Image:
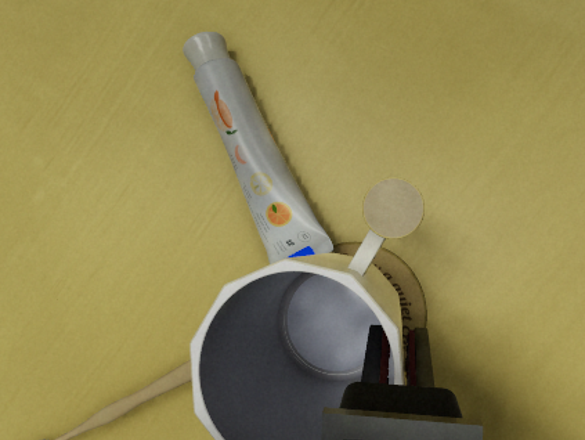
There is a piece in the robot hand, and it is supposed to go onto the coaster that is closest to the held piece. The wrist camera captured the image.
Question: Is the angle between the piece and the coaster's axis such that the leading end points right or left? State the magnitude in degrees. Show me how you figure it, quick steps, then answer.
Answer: Leading end at x=337, y=318
50 mm back along its center line: x=322, y=337
If it were straight, that would be at x=320, y=338
The difference has a component of 1.5 px right
At about 1.92 px/mm, that's 1.5 / 1.92 = 0.8 mm
Its tail end leans asin(0.8 / 50) = 1° that way, so its leading end points left
So: Left, 1°
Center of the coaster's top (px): x=354, y=313
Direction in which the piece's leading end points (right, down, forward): [0.11, 0.06, 0.99]
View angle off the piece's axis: 14°
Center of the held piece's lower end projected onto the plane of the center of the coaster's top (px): x=342, y=311
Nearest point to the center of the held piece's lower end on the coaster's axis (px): x=349, y=320
